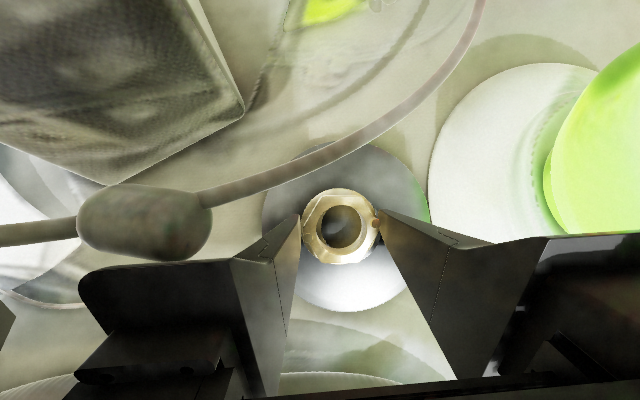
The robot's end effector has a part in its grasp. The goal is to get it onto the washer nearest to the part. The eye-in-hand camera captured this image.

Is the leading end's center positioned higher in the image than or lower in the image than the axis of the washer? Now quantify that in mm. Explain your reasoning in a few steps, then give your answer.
Leading end at [338, 225], washer at [346, 227]
Gap along the axis ≈ 4.9 mm
Pushed straight on, it lands at [337, 225]
Its miss has a component of 2.1 px toward the top of the picture
Scale that way ≈ 1.58 px/mm
Offset = 2.1 / 1.58 = 1.3 mm
Answer: Higher, 1.3 mm
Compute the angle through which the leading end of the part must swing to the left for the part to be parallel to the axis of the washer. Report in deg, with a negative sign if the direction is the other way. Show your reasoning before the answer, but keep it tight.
Leading end at [338, 225]
10 mm back along its center line: [341, 229]
If it were straight, that would be at [341, 226]
The difference has a component of 0.0 px to the right
At about 1.78 px/mm, that's 0.0 / 1.78 = 0.0 mm
Its tail end leans asin(0.0 / 10) = 0° that way
Answer: 0
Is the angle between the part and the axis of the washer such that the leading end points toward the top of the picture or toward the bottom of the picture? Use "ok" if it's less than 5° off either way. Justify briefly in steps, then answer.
Leading end at [338, 225]
10 mm back along its center line: [341, 229]
If it were straight, that would be at [341, 226]
The difference has a component of 3.2 px toward the bottom of the picture
At about 1.81 px/mm, that's 3.2 / 1.81 = 1.8 mm
Its tail end leans asin(1.8 / 10) = 10° that way, so its leading end points toward the top of the picture
Answer: Up
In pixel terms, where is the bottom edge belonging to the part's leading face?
[337, 262]
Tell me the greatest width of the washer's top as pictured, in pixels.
71 px
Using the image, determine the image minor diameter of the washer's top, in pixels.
69 px
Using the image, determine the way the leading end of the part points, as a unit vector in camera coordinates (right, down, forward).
[-0.05, -0.09, 0.99]
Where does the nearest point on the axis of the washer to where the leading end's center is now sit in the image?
[348, 227]
